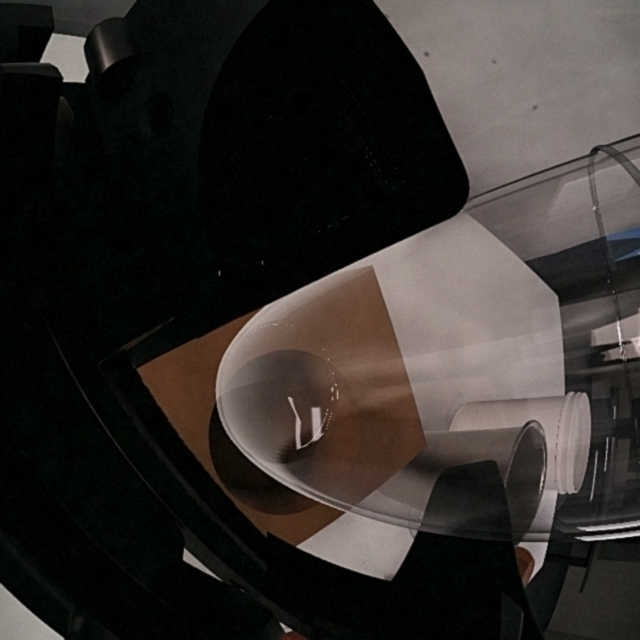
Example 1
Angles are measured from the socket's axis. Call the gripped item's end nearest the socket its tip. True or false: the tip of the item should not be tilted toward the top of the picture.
False

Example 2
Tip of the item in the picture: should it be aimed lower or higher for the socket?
higher

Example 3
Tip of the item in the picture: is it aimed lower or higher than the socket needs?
lower

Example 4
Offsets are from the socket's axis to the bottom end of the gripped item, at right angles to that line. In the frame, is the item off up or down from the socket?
up

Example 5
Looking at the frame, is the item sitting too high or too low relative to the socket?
Too high

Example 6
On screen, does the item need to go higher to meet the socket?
No

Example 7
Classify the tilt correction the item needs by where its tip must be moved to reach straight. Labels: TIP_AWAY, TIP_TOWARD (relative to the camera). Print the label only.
TIP_AWAY

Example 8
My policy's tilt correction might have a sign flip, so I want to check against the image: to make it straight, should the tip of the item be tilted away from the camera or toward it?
The tip should be tilted away from the camera.

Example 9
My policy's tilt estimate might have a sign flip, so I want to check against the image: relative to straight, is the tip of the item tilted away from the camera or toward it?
The tip is tilted toward the camera.

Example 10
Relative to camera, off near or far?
Near
